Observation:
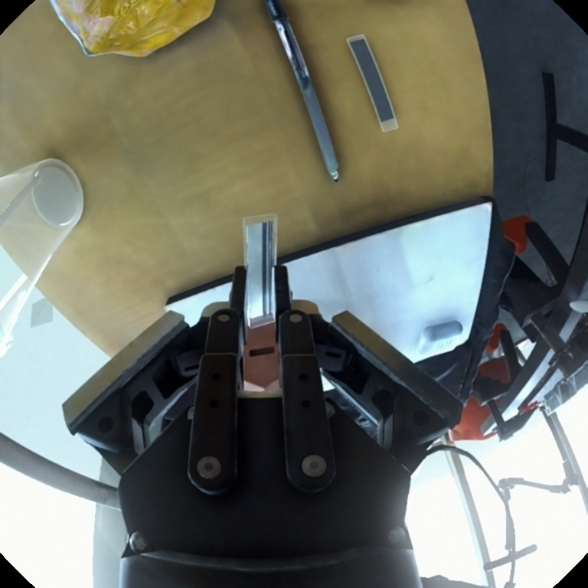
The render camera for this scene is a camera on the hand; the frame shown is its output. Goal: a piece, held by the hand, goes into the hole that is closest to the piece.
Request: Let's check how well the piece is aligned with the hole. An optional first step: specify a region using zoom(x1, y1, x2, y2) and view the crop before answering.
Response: zoom(200, 220, 370, 390)
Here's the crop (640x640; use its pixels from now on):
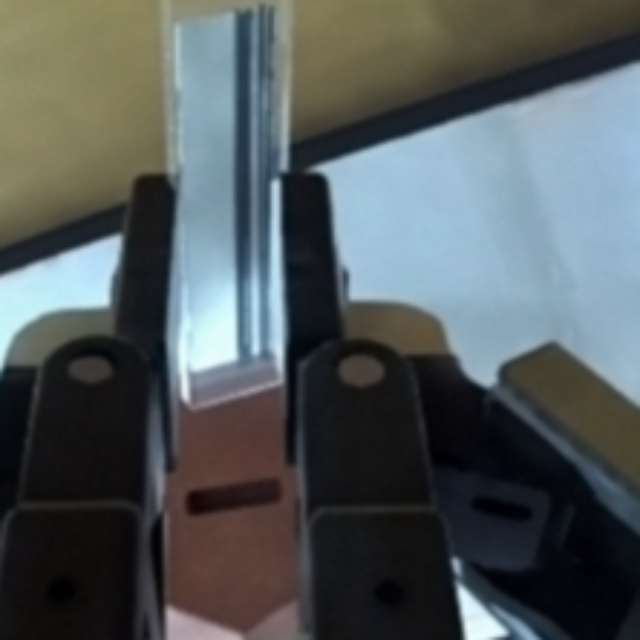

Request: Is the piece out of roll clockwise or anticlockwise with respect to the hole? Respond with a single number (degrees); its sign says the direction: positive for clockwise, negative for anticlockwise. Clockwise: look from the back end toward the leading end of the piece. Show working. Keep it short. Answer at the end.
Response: Across its leading end, its midline runs from [185, 404] to [280, 376]
Matched to the hole, that would run from [182, 391] to [285, 388]
So it's rolled about 21° anticlockwise
=> -21

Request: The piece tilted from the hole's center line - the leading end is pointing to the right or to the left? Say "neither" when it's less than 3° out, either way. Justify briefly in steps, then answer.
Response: Leading end at [233, 389]
50 mm back along its center line: [228, 108]
If it were straight, that would be at [150, 129]
The difference has a component of 80.9 px to the right
At about 7.71 px/mm, that's 80.9 / 7.71 = 10.5 mm
Its back end leans asin(10.5 / 50) = 12° that way, so its leading end points to the left
=> left

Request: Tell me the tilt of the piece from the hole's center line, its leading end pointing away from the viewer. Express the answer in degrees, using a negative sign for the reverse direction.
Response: -1

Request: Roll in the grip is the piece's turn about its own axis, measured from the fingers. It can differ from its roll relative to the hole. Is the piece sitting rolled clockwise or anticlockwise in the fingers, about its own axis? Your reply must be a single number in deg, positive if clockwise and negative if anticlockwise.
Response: -23

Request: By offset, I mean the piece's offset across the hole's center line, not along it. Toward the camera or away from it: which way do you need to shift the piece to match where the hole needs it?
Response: Away

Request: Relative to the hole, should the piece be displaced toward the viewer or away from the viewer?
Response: Away from the viewer
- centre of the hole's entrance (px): [233, 496]
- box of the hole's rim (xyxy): [185, 476, 282, 516]
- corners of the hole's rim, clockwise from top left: [185, 491], [280, 476], [282, 501], [185, 516]
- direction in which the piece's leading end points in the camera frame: [-0.06, 0.80, 0.60]

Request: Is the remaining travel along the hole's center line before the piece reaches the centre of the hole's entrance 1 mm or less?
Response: no
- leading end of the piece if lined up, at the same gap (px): [188, 378]
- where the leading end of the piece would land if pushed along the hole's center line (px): [274, 509]
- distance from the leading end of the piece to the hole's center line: 8.7 mm
